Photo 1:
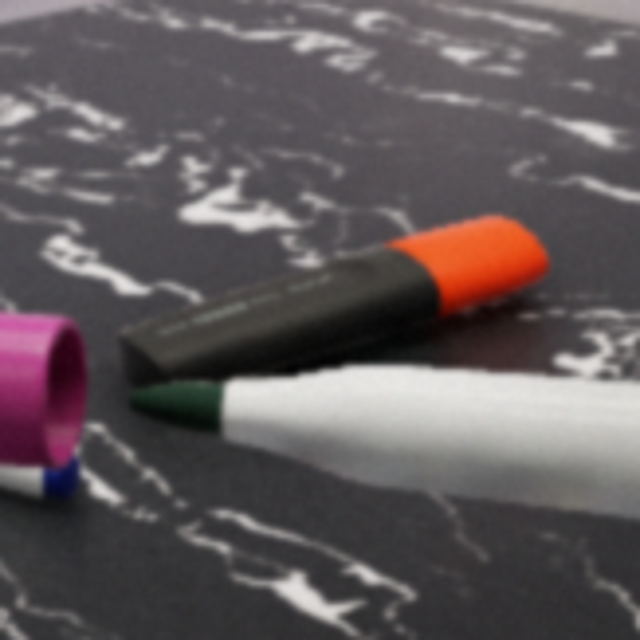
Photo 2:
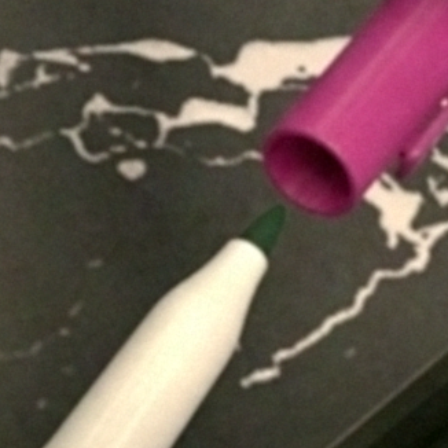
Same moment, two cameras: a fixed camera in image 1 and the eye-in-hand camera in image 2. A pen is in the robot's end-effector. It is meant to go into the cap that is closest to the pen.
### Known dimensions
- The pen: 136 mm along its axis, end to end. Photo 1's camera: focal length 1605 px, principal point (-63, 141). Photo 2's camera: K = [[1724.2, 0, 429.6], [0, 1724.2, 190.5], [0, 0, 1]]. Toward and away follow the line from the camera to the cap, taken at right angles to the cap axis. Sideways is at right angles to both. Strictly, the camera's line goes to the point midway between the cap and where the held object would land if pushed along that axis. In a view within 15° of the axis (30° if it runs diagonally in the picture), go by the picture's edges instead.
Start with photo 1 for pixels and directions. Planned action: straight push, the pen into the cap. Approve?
No. Tilt the pen's rear end 4° to the near side, pivoting on its leading end. Then guide it straight in.
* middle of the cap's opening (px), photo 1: (65, 393)
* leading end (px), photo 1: (128, 400)
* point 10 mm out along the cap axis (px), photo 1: (204, 405)
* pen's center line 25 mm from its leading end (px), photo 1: (504, 437)
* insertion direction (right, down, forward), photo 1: [-0.93, -0.02, 0.38]
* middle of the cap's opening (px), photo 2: (308, 174)
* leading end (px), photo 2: (283, 205)
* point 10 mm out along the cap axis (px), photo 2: (252, 240)
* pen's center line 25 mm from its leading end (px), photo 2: (141, 402)
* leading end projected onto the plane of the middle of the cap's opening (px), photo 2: (308, 175)
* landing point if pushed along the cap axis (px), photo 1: (66, 395)
